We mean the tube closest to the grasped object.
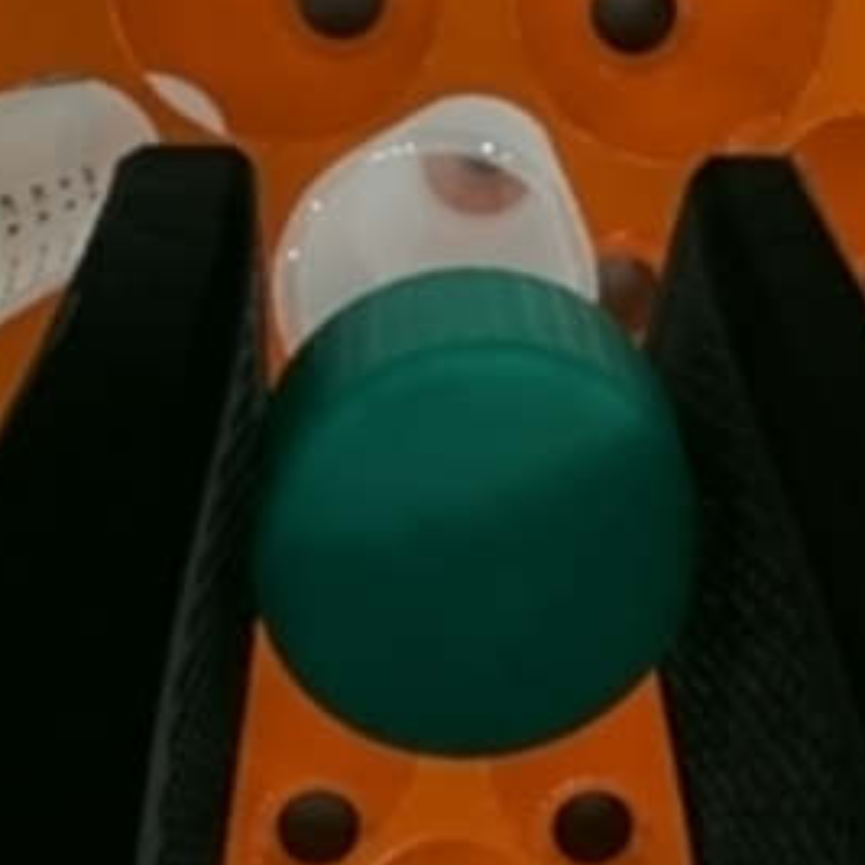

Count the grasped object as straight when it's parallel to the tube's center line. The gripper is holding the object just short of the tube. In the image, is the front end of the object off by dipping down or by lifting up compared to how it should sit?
up

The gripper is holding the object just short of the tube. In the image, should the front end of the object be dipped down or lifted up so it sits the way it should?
down

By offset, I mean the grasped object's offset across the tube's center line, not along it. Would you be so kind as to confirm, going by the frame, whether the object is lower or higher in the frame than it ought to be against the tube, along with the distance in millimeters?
Lower, 9 mm

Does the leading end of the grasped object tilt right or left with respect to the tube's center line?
Left

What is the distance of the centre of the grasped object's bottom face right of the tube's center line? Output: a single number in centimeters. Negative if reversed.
+0.2

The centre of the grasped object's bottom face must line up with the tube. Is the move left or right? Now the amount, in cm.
Left, 0.2 cm

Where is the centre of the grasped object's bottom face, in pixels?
(468, 468)

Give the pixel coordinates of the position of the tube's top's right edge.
(599, 287)

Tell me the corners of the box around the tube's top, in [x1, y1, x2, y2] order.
[271, 132, 595, 448]

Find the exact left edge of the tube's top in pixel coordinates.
(271, 293)

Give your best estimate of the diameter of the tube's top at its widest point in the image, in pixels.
324 px

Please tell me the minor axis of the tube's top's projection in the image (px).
313 px

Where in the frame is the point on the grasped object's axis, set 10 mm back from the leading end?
(481, 550)

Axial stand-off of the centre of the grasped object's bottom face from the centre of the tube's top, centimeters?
Hard to tell from nearly end-on: probably 0 to 0.7 cm. A side view would settle it.

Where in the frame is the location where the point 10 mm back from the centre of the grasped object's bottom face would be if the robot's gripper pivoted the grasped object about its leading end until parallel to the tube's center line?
(461, 533)

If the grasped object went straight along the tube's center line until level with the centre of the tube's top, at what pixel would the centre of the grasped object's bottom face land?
(469, 459)
